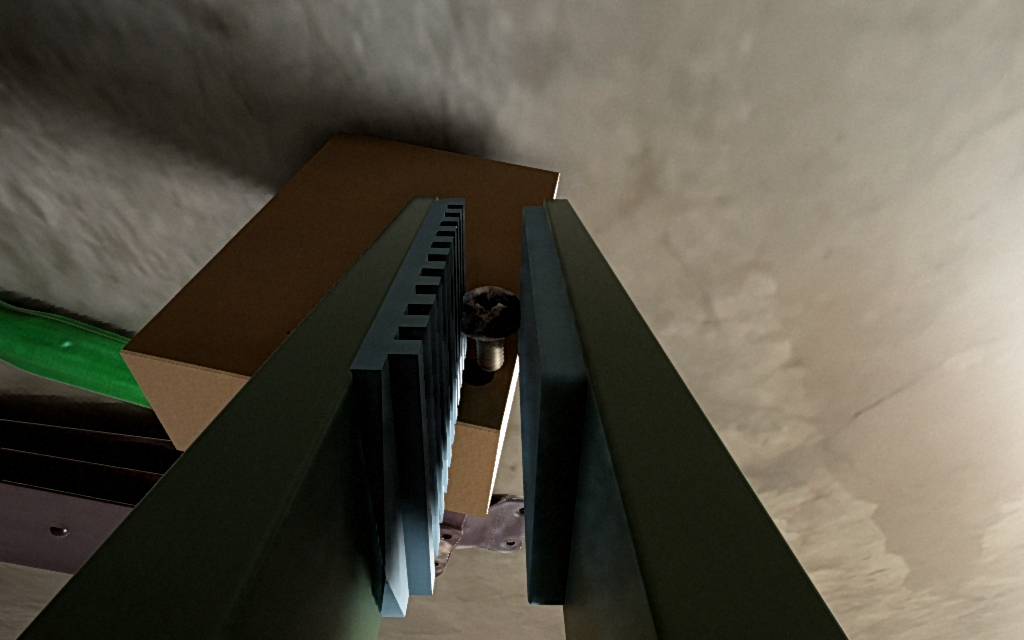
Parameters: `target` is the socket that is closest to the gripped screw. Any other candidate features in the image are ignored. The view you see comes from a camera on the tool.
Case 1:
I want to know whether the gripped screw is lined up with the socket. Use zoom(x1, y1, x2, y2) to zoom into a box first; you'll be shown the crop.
zoom(420, 250, 560, 390)
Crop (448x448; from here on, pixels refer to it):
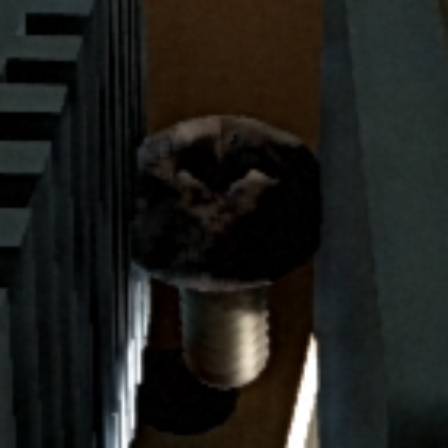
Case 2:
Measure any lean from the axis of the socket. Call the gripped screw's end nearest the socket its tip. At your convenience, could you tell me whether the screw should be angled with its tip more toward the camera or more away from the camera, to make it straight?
Toward
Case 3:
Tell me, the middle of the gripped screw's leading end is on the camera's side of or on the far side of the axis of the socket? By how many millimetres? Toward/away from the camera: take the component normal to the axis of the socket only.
far side, 1 mm
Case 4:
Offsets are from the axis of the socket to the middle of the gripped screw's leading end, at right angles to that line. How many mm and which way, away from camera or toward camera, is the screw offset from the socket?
1 mm away from the camera.
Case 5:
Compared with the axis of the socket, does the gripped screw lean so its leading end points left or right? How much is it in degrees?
right, 6°
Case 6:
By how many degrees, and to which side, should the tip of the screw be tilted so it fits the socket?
6° to the left
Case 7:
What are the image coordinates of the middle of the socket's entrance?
x=182, y=390
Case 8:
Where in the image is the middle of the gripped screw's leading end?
x=225, y=359
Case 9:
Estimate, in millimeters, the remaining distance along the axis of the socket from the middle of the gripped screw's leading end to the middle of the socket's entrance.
2 mm
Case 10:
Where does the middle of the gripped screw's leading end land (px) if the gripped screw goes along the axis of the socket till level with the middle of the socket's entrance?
x=223, y=382
